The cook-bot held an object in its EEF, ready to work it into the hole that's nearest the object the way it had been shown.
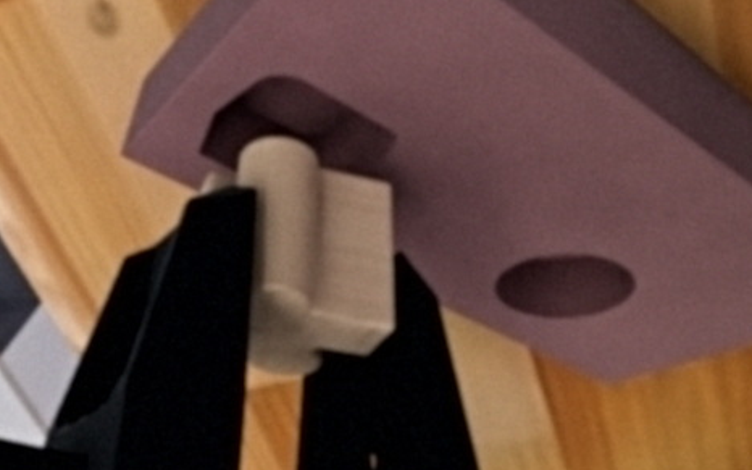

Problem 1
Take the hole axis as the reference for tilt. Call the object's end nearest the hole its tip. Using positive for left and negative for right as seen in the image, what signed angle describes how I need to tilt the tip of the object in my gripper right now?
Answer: -4°
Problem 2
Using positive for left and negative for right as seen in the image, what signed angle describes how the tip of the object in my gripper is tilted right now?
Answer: 4°
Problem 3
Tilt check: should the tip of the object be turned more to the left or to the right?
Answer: right
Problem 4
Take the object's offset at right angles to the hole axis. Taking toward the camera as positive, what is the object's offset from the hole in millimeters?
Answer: -2 mm
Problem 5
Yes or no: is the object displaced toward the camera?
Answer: No
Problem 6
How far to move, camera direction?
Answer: 2 mm toward the camera.
